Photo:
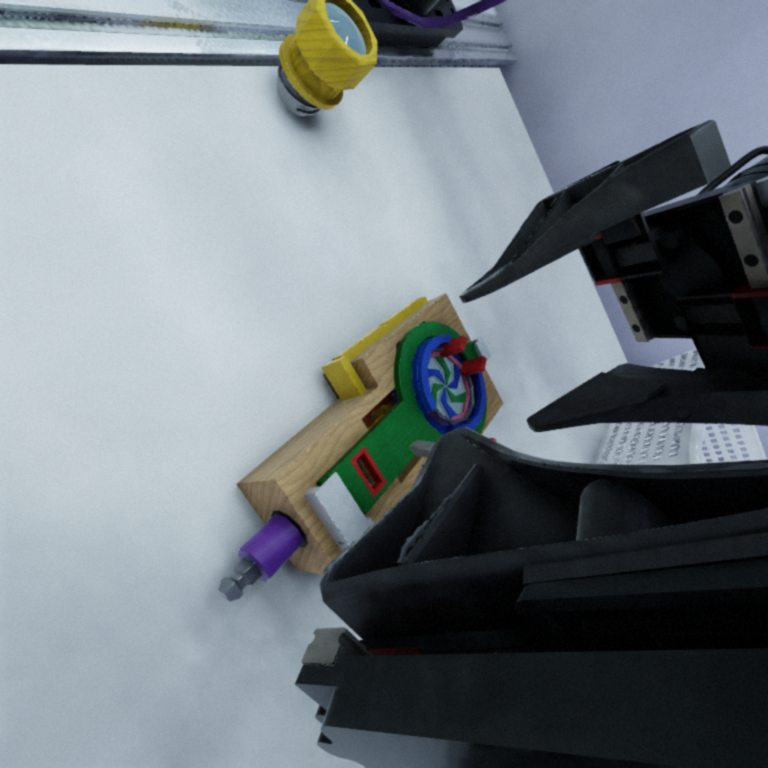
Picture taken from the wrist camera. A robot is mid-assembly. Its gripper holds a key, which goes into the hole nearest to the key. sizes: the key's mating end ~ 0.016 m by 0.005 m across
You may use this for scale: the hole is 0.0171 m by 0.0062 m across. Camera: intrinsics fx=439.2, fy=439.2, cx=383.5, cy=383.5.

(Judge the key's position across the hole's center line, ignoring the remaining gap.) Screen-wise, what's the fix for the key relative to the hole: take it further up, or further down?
Take it further down on the screen.

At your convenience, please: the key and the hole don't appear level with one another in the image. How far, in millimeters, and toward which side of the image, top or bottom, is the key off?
Toward the top, 4 mm

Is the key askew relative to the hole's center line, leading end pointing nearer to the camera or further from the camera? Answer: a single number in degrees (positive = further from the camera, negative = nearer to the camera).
+14.4

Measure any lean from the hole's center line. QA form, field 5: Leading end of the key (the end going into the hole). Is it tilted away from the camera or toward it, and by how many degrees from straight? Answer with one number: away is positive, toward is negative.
14.4°

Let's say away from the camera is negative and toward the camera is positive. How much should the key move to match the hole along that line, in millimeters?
+3 mm

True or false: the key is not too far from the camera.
False

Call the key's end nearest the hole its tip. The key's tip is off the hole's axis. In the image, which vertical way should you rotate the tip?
Down

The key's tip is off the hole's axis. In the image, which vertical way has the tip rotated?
Up
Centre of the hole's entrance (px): (369, 471)
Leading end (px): (418, 456)
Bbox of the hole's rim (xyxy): [356, 453, 381, 490]
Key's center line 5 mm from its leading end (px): (424, 457)
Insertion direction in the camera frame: [-0.68, 0.22, 0.71]
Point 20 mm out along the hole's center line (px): (397, 468)
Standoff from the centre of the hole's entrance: 32 mm
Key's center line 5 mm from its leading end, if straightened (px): (426, 455)
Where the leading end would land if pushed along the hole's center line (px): (372, 462)
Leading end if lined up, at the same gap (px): (415, 466)
